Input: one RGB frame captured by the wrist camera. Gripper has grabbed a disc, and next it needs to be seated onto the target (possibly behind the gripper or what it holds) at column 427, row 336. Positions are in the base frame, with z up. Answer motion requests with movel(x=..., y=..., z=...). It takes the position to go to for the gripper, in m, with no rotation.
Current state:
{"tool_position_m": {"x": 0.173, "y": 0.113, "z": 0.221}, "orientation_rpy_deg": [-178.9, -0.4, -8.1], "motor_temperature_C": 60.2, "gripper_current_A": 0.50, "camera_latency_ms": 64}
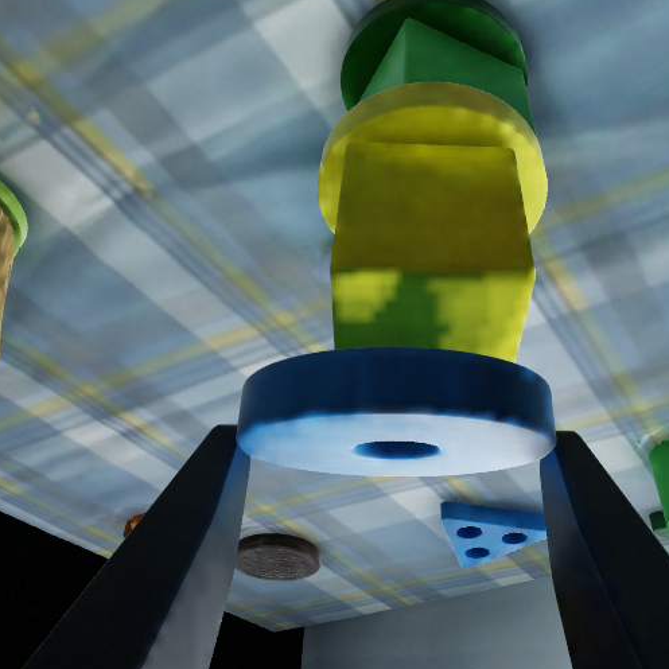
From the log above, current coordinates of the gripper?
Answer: {"x": 0.173, "y": 0.113, "z": 0.221}
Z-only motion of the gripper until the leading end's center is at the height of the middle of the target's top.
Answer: movel(x=0.173, y=0.113, z=0.211)
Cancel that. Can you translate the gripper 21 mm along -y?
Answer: movel(x=0.173, y=0.092, z=0.221)
